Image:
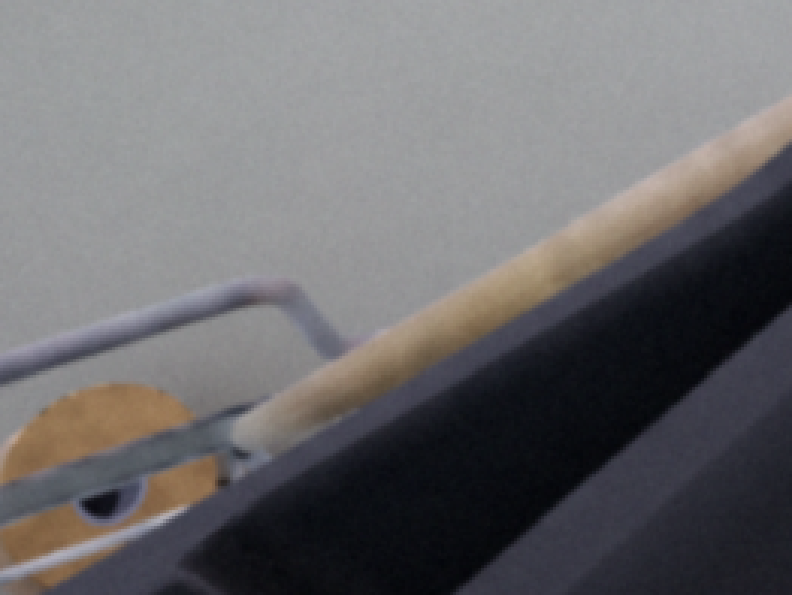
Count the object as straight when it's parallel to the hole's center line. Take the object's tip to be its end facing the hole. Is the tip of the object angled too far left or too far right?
Too far left
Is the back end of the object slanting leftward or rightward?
It slants rightward.
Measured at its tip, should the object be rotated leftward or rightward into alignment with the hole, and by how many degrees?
Rightward, 4°
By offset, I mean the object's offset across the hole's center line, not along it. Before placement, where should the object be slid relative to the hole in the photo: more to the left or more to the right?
It should be slid more to the left.
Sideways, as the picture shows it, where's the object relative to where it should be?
Too far right
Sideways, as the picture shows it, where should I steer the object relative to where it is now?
Further left
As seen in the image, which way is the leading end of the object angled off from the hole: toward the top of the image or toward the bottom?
bottom
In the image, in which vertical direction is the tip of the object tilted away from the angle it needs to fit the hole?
Down
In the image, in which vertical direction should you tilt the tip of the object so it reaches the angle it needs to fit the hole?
Up
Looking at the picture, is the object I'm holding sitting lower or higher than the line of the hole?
lower
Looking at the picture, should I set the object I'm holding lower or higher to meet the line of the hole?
higher
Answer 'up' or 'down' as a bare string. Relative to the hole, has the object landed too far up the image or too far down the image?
down
